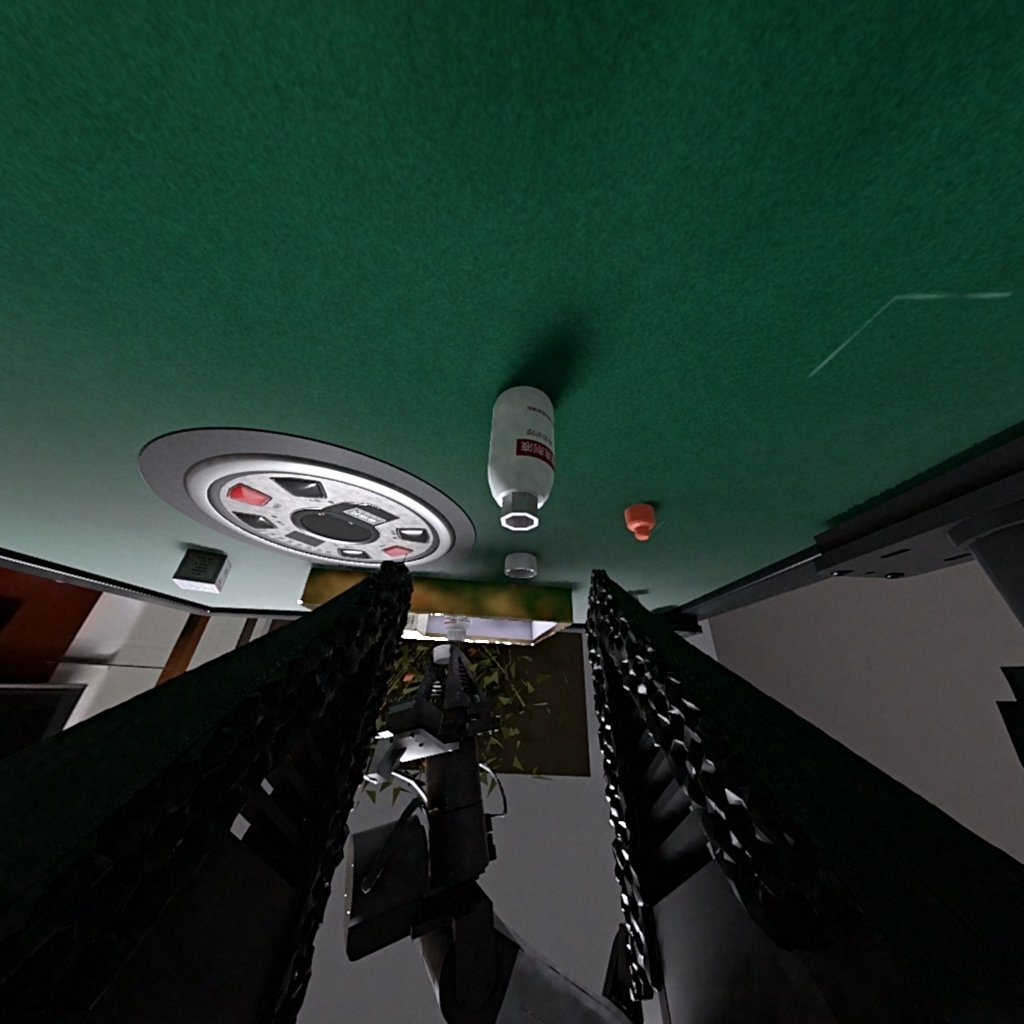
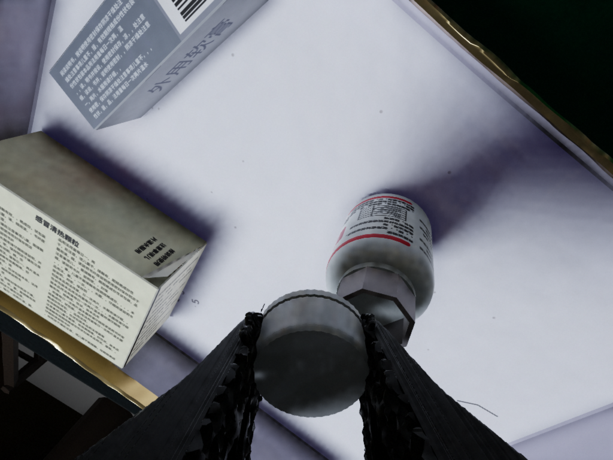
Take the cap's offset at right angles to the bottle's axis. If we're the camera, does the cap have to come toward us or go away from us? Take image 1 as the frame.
toward us

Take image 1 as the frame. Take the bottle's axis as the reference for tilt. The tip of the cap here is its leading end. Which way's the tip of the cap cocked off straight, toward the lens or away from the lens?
Away

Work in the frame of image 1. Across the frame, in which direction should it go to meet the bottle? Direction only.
right

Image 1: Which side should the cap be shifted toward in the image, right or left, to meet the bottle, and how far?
Right, 12.3 mm

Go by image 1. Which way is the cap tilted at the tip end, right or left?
Left

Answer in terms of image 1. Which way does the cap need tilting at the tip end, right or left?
Right
